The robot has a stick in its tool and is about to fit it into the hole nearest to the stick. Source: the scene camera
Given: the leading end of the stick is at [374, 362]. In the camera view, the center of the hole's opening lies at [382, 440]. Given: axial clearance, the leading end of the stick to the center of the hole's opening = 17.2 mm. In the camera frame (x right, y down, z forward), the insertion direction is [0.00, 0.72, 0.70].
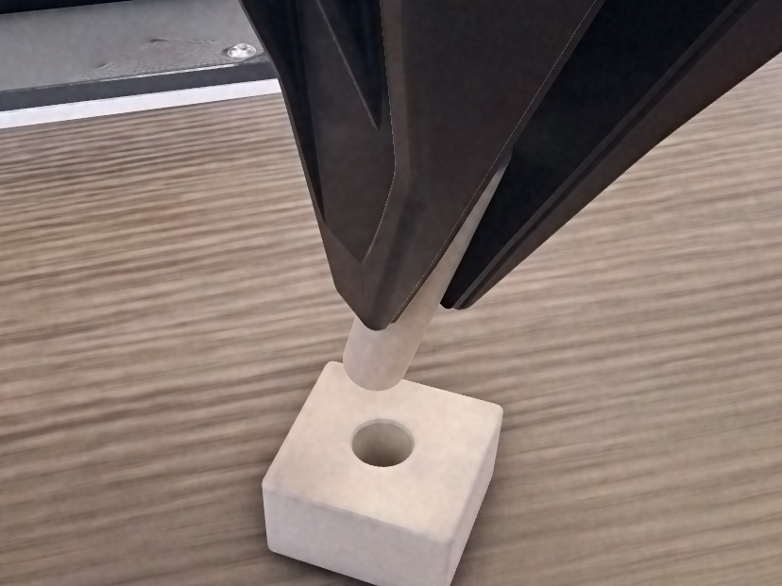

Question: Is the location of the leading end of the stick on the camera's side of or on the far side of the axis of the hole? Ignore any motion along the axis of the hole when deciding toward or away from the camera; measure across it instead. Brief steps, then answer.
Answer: Leading end at [374, 362], hole at [382, 440]
Gap along the axis ≈ 17.2 mm
Pushed straight in, it lands at [371, 445]
Its miss has a component of 4.7 px towards the camera
Scale that way ≈ 4.9 px/mm
Offset = 4.7 / 4.9 = 1.0 mm
Answer: Camera's side
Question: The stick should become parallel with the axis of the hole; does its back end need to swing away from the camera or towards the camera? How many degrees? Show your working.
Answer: If it were straight, the stick would be seen about 47° from end-on
It's seen about 27° from end-on
Its back end leans 47 - 27 = 20° towards the camera, so its leading end points away from the camera
Answer: Away, 20°
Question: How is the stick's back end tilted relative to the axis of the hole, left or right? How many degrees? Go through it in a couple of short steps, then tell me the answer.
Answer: Leading end at [374, 362]
10 mm back along its center line: [387, 329]
If it were straight, that would be at [376, 307]
The difference has a component of 12.6 px right
At about 7.67 px/mm, that's 12.6 / 7.67 = 1.6 mm
Its back end leans asin(1.6 / 10) = 9° that way, so its leading end points left
Answer: Right, 9°
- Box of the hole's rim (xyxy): [351, 418, 413, 464]
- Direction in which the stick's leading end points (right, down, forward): [-0.15, 0.41, 0.90]
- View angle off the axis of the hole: 42°
